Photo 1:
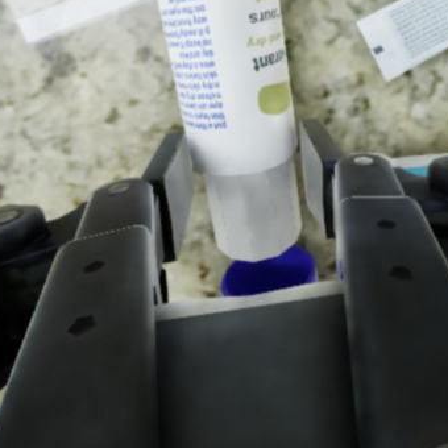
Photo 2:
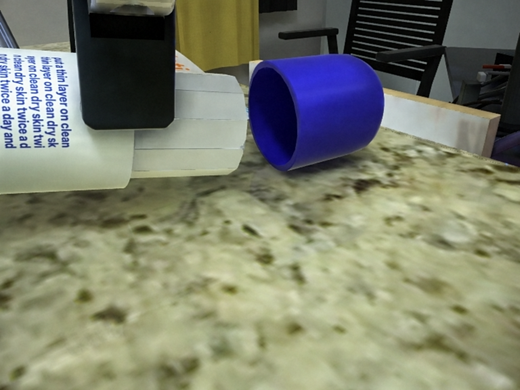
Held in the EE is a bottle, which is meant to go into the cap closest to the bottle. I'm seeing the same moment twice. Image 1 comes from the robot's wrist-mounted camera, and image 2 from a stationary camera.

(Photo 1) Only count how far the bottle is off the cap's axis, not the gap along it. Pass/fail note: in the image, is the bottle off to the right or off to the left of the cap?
Off to the left
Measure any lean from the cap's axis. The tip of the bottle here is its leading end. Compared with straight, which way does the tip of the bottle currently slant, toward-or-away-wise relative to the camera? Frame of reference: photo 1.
Away from the camera
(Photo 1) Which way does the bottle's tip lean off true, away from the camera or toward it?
Away
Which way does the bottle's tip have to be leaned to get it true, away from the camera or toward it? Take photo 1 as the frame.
Toward
